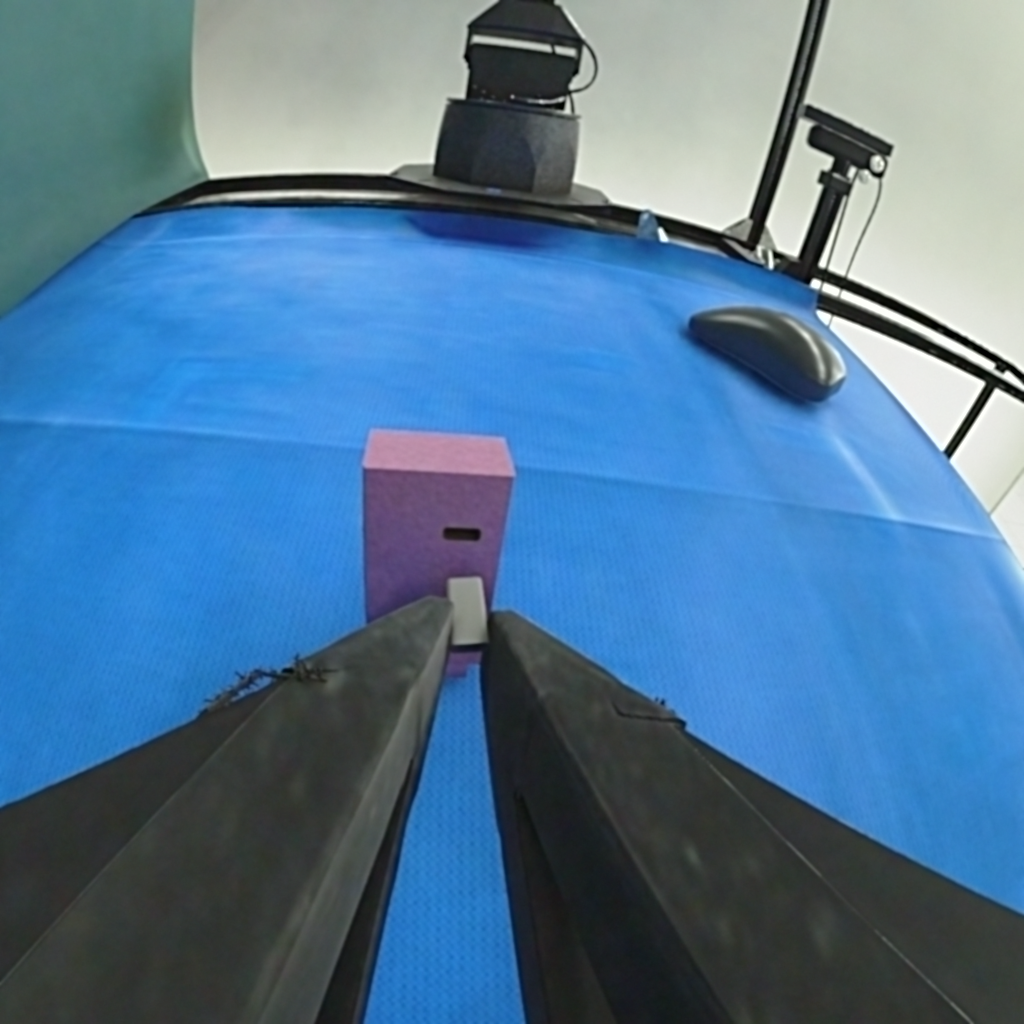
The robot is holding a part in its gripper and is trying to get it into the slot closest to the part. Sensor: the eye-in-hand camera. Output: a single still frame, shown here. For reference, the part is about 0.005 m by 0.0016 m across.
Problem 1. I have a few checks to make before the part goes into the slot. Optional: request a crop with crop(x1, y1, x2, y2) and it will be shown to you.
crop(350, 480, 560, 690)
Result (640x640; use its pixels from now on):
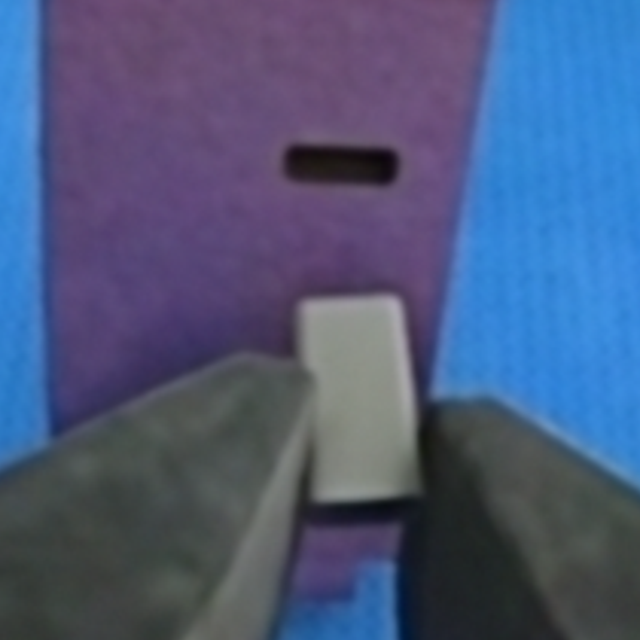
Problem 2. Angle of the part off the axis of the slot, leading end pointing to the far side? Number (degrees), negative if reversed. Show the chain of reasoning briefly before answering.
If it were straight, the part would be seen about 40° from end-on
It's seen about 39° from end-on
Its tail end leans 40 - 39 = 1° to the near side, so its leading end points to the far side
=> 1
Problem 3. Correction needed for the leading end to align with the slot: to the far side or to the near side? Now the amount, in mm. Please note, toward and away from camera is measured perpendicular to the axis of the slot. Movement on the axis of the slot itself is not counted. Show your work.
Leading end at [347, 312], slot at [341, 165]
Gap along the axis ≈ 7.7 mm
Pushed straight in, it lands at [336, 214]
Its miss has a component of 48.3 px to the far side
Scale that way ≈ 16.05 px/mm
Offset = 48.3 / 16.05 = 3.0 mm
=> Near side, 3.0 mm
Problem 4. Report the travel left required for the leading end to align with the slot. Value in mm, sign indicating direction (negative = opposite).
-0.5
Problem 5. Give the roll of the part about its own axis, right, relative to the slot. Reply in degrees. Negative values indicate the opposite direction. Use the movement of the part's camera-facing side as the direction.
-7
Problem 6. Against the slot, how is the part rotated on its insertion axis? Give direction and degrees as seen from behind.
Anticlockwise 7°
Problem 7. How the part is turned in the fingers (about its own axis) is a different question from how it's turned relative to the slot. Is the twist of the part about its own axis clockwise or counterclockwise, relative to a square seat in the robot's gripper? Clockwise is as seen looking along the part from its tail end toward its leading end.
Counterclockwise
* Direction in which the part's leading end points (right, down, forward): [-0.13, -0.52, 0.85]
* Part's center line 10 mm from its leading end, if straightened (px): [364, 463]
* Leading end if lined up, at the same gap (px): [352, 261]
